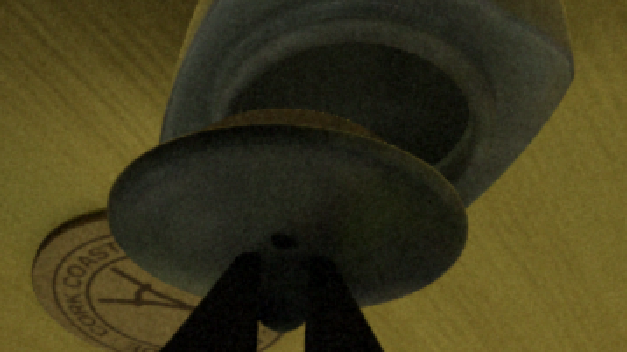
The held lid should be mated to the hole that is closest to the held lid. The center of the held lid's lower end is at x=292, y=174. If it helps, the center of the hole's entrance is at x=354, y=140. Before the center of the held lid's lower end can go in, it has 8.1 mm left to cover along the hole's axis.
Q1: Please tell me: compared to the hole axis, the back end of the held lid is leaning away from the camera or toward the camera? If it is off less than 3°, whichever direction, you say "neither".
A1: away
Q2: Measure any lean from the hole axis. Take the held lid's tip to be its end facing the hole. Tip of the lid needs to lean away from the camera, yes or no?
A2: Yes
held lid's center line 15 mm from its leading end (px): x=286, y=256
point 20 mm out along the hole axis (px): x=353, y=232
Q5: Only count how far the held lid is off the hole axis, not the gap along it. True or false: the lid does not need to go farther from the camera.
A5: True
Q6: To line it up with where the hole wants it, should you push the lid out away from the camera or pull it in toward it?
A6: Pull in
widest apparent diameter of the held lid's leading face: 224 px
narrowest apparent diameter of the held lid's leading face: 122 px
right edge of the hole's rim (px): x=475, y=147
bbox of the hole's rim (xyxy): [235, 45, 475, 217]
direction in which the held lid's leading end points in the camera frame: [0.04, -0.83, 0.56]
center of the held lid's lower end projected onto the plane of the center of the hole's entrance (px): x=295, y=140
